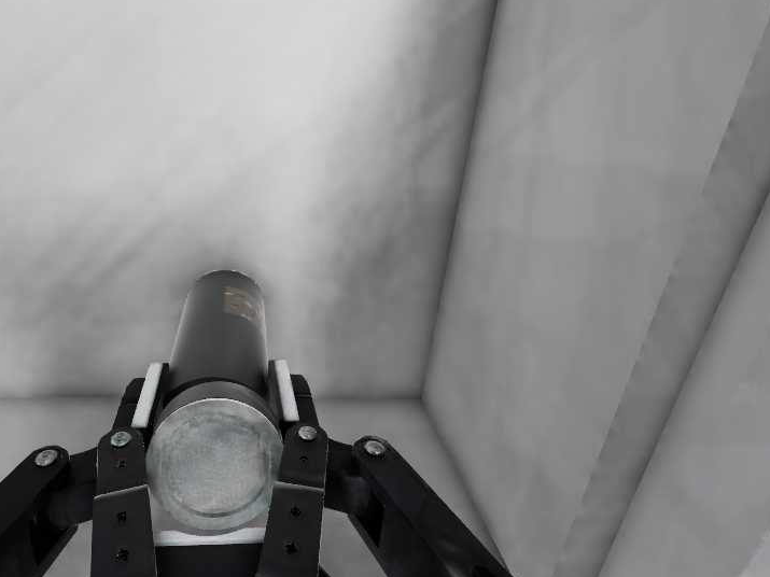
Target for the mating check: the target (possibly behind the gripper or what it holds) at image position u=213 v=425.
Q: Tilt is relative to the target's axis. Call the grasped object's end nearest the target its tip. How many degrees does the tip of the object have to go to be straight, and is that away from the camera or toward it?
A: 15°, toward the camera
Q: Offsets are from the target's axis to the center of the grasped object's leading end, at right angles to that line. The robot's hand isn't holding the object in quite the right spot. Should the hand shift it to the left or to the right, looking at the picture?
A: It should shift it to the left.
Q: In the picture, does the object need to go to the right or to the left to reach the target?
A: It needs to go to the left.
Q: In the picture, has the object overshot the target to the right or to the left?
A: It has overshot to the right.
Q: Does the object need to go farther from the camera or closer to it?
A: Farther from the camera, by 4.8 mm.
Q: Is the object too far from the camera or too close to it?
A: Too close to the camera, by 4.8 mm.
